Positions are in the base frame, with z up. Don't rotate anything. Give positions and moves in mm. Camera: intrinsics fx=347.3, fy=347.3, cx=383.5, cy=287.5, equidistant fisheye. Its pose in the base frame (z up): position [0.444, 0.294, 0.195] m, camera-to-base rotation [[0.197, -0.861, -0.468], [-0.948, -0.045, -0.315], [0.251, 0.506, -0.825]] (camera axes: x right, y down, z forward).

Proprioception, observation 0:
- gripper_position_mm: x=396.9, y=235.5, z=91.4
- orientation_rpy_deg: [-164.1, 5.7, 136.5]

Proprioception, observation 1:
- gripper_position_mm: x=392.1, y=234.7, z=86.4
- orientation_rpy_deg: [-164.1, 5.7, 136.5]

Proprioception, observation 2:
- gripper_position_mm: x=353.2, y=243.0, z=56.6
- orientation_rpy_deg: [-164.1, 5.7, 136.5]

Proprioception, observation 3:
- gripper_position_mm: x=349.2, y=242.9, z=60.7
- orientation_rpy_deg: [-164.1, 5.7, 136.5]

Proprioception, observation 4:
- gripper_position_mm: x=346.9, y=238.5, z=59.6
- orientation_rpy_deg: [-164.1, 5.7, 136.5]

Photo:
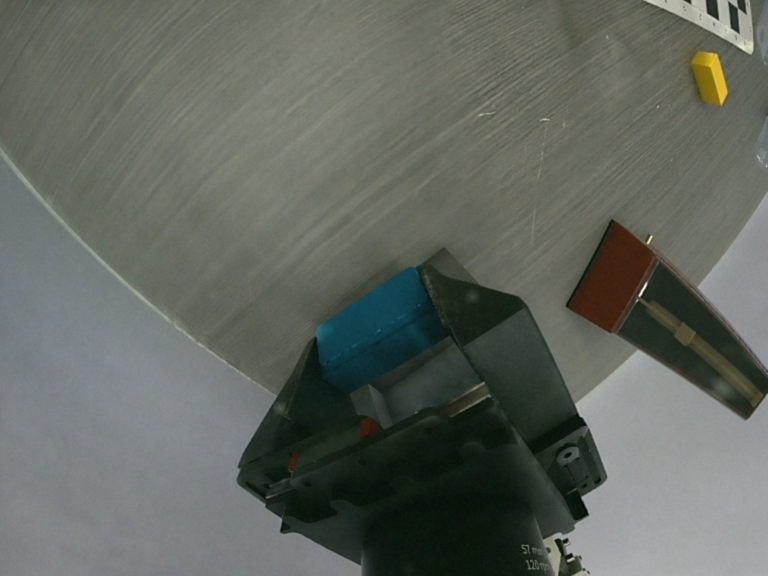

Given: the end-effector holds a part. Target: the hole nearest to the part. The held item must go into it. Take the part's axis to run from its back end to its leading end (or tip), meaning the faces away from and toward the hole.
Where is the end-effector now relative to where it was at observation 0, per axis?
x=-50.0, y=3.0, z=-31.8
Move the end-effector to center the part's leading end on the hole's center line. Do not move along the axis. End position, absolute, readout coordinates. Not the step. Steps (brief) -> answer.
Now at x=346.9, y=238.5, z=59.6
Move by x=2.7, y=-2.5, z=12.6
x: 346.9 + 2.7 = 349.6
y: 238.5 - 2.5 = 236.0
z: 59.6 + 12.6 = 72.2
Answer: x=349.6, y=236.0, z=72.2
